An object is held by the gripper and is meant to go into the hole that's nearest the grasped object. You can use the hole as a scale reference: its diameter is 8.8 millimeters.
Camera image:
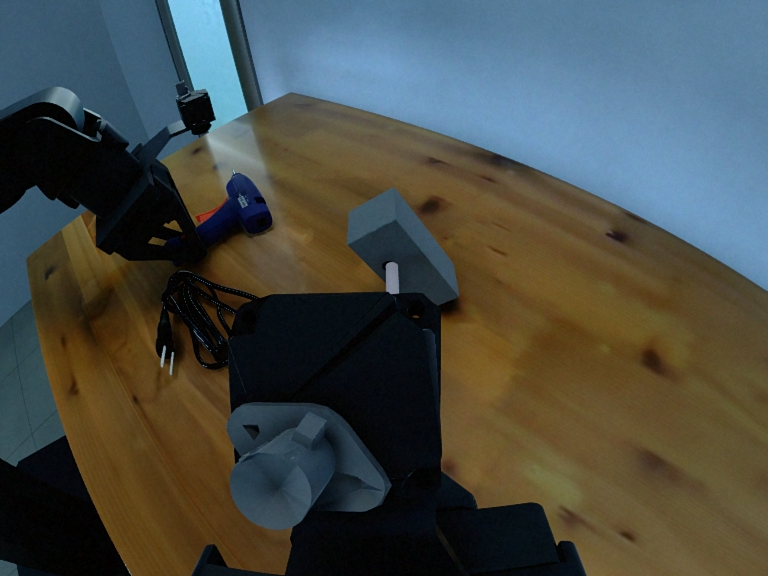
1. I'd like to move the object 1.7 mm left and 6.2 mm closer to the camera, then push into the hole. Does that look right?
Not yet. That move goes the wrong way. Tilt the object's back end 6.7° closer to the camera, pivoting on its leading end. Shift the object 1.7 mm left and 6.2 mm farther from the camera. Then slide it straight in.

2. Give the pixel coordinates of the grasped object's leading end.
[391, 265]

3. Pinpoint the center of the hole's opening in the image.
[389, 266]

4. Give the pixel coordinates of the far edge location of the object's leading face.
[391, 269]

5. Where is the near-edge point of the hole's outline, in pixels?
[388, 261]

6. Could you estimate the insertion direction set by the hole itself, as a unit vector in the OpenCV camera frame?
[-0.01, -0.75, 0.66]

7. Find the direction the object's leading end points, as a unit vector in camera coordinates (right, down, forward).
[-0.01, -0.82, 0.57]

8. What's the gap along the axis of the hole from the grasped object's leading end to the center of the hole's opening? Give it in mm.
5.7 mm

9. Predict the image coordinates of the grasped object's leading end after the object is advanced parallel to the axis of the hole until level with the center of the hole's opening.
[391, 258]

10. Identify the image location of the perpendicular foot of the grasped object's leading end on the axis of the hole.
[389, 272]
